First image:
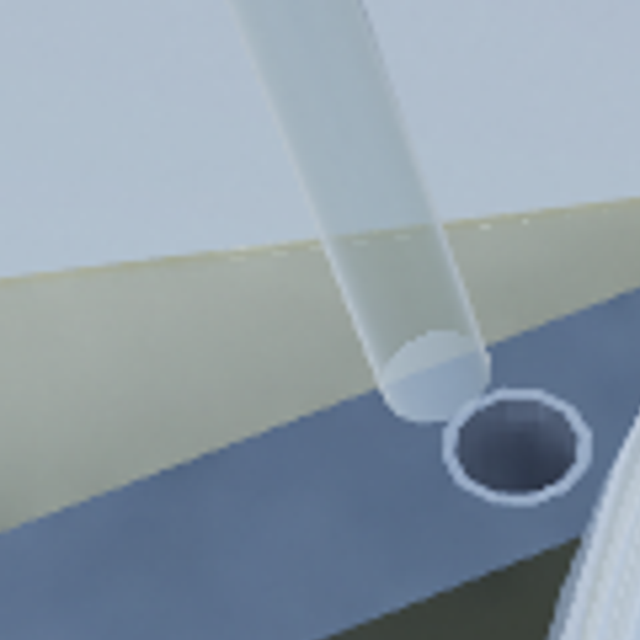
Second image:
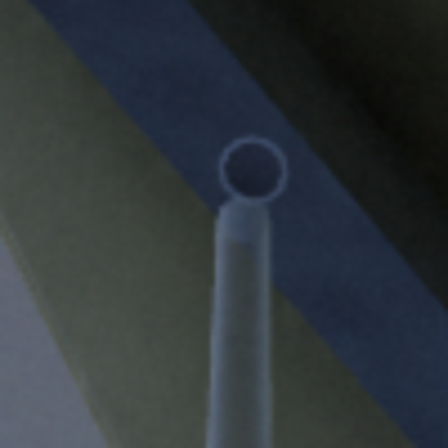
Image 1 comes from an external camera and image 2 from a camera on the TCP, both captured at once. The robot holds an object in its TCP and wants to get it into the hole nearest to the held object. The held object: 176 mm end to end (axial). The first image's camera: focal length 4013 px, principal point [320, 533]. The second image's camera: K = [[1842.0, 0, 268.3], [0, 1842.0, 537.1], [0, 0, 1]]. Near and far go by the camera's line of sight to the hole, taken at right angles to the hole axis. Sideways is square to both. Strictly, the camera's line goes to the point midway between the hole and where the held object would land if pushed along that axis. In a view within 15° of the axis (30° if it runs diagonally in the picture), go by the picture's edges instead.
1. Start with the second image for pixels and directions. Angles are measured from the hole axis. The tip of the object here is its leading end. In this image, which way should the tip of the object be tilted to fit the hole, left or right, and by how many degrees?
Right, 11 degrees

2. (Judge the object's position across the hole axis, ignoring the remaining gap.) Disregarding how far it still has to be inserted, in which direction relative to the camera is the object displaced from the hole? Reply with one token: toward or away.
away

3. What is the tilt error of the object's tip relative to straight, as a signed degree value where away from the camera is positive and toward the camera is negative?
-6°

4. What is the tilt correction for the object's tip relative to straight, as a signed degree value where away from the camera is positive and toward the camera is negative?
+6°

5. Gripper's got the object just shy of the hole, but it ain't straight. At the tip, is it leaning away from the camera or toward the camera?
Toward
